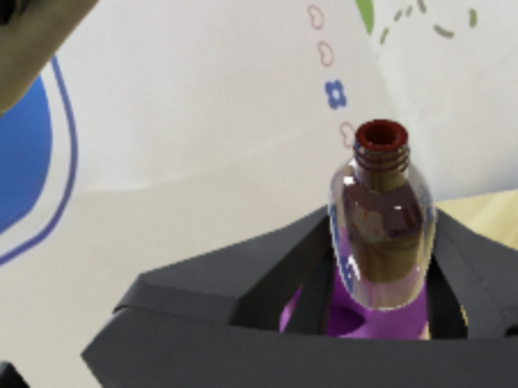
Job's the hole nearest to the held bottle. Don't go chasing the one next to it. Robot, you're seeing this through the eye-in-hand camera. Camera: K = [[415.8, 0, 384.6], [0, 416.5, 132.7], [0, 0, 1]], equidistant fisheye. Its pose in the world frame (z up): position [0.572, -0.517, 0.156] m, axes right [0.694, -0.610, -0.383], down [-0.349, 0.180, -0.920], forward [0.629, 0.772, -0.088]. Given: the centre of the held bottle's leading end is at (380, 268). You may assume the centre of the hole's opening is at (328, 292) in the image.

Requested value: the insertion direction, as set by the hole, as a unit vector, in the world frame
[0.00, 0.55, -0.84]
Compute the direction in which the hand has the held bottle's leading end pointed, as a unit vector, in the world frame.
[0.10, 0.62, -0.78]
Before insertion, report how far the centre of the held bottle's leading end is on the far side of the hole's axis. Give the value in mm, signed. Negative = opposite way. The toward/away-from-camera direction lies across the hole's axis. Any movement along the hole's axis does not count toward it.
-2.1
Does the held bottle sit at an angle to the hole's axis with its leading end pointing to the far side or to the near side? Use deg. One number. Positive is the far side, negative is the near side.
8
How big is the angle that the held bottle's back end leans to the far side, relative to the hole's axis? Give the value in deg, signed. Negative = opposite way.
-8
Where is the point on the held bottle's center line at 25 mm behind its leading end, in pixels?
(380, 216)
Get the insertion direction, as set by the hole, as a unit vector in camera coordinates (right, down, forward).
[-0.01, 0.87, 0.49]
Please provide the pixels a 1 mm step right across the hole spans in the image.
3.0
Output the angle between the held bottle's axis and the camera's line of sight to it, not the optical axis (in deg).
34
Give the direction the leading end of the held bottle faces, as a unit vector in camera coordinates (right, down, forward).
[-0.01, 0.79, 0.61]
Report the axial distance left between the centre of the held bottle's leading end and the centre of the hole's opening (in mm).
13.5
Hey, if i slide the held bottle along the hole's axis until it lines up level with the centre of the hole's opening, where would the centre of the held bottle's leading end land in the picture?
(380, 294)
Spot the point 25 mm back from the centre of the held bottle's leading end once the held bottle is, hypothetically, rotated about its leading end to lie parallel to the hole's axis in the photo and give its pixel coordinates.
(380, 207)
